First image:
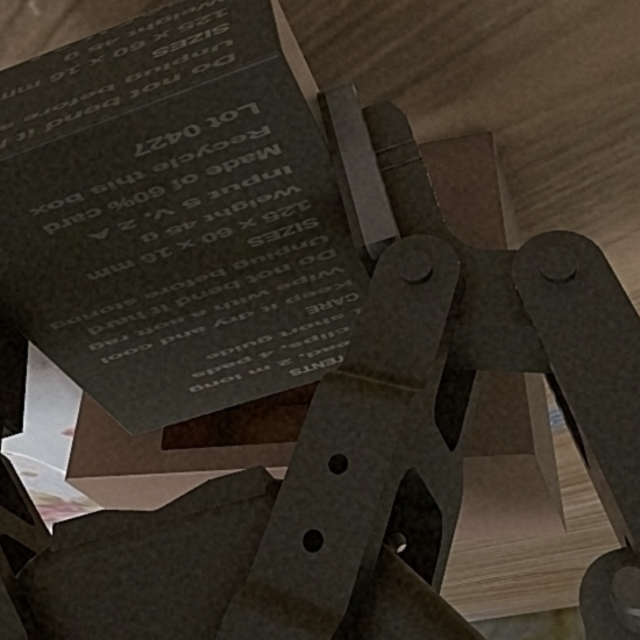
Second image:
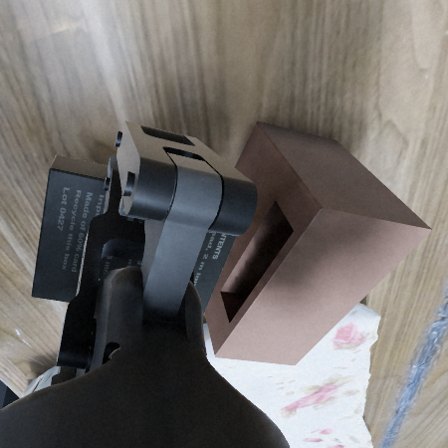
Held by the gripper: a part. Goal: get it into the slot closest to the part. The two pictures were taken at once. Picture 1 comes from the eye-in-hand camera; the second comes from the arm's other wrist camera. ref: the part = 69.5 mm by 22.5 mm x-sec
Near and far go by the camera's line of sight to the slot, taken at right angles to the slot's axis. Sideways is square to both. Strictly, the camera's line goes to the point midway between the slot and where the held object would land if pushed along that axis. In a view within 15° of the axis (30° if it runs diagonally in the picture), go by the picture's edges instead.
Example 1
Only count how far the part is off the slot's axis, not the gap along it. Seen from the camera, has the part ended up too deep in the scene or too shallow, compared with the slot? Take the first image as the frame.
Too deep
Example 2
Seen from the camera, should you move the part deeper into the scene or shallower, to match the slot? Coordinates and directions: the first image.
Shallower
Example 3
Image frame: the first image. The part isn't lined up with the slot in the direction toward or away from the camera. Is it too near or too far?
Too far
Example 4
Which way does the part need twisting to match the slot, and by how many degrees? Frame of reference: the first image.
Clockwise, 12°
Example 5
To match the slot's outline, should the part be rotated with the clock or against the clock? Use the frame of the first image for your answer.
with
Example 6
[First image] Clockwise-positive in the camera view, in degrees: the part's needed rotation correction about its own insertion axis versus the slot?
12°
